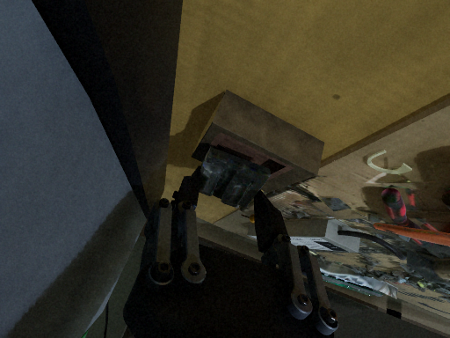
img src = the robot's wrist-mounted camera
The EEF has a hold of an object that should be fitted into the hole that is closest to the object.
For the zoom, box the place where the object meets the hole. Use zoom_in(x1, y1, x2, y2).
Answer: zoom_in(150, 70, 330, 250)
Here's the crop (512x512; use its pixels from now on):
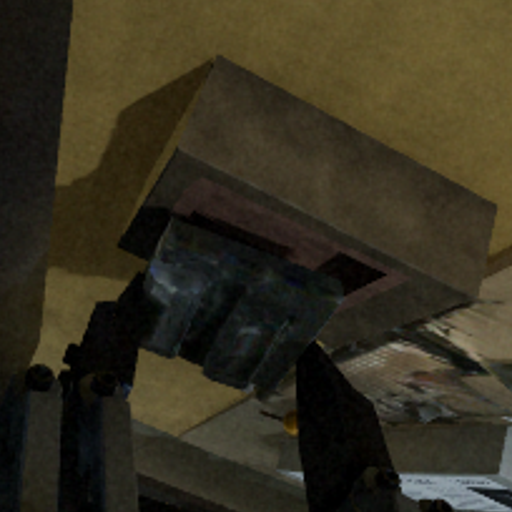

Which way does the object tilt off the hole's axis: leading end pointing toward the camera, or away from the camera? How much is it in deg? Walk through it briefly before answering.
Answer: If it were straight, the object would be seen about 69° from end-on
It's seen about 40° from end-on
Its rear end leans 69 - 40 = 29° toward the camera, so its leading end points away from the camera
So: 29 deg away

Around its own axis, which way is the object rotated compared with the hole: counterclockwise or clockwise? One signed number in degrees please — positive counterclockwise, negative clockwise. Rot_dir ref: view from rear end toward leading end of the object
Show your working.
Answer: Across its leading end, its midline runs from (144, 265) to (304, 326)
Matched to the hole, that would run from (144, 264) to (303, 327)
So it's rolled about 1° counterclockwise
So: +1

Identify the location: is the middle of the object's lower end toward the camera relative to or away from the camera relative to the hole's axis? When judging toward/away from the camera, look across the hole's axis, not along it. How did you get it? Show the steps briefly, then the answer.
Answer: Leading end at (226, 296), hole at (270, 257)
Gap along the axis ≈ 13.9 mm
Pushed straight in, it lands at (241, 257)
Its miss has a component of 10.4 px away from the camera
Scale that way ≈ 1.37 px/mm
Offset = 10.4 / 1.37 = 7.6 mm
So: Away

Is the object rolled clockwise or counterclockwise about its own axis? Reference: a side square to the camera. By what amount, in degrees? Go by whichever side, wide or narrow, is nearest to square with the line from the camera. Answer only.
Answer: 22 deg clockwise

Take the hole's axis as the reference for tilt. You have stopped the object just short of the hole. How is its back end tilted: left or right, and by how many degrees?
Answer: Right, 11°

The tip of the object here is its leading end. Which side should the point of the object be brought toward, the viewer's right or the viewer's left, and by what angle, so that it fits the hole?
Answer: The viewer's right, 11°
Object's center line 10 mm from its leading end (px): (225, 319)
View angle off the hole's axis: 65 deg
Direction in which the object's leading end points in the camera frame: [0.05, -0.63, 0.78]
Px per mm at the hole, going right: 3.3
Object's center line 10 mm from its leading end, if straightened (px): (215, 326)
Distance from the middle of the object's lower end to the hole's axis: 11.3 mm
